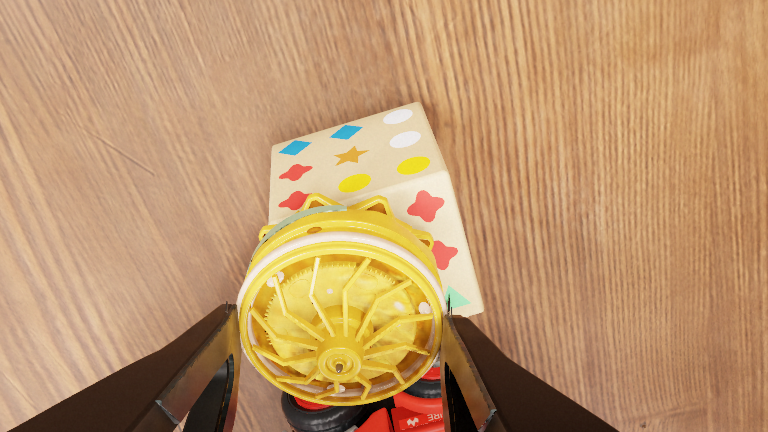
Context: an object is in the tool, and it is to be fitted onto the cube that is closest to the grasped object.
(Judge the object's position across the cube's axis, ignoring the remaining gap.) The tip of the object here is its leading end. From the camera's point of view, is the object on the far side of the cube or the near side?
The near side

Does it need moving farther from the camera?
Yes.

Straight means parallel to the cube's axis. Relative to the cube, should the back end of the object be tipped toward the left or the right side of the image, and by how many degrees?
Toward the right side, 6 degrees

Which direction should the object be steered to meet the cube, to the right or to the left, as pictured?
It should be steered to the right.

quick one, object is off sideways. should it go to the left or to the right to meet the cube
to the right
